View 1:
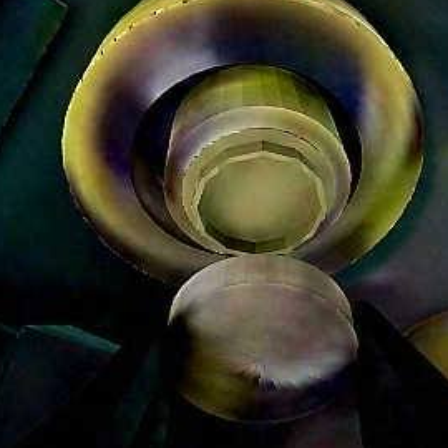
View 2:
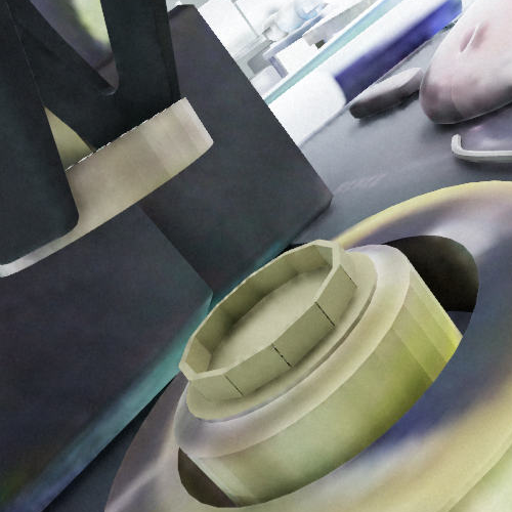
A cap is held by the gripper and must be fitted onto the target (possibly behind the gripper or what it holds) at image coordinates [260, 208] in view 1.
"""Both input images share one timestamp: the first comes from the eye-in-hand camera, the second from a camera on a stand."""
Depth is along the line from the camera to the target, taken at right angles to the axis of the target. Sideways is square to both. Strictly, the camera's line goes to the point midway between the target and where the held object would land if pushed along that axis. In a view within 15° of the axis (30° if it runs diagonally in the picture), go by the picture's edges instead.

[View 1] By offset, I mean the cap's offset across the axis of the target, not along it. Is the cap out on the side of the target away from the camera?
Yes
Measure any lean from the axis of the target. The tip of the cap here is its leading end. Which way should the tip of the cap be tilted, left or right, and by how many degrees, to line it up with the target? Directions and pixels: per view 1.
Left, 2.9 degrees
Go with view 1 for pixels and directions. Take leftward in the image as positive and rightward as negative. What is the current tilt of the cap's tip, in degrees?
-2.9°
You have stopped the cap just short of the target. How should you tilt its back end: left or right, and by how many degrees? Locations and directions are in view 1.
Right, 2.9°
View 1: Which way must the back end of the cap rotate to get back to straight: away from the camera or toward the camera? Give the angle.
Away from the camera, 5.3°
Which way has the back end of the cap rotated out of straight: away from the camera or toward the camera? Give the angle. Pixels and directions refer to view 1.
Toward the camera, 5.3°
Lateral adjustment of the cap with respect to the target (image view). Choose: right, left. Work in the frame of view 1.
Right
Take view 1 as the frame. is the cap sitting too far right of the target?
no
